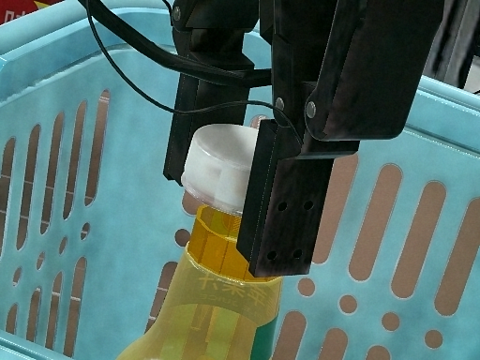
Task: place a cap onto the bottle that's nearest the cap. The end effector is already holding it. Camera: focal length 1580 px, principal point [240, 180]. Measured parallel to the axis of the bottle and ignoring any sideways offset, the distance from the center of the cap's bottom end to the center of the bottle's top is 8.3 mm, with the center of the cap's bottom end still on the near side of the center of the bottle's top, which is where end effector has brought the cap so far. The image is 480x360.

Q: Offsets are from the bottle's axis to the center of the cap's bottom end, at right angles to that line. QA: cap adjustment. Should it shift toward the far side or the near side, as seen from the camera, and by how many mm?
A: Near side, 4.5 mm
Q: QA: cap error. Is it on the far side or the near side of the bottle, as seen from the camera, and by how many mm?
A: Far side, 4.5 mm
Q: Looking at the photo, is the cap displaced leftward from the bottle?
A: Yes
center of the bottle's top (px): [244, 224]
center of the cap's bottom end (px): [238, 193]
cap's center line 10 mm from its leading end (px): [245, 165]
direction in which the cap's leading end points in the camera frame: [-0.25, 0.90, 0.37]
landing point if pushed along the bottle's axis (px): [232, 215]
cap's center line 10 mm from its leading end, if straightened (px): [245, 166]
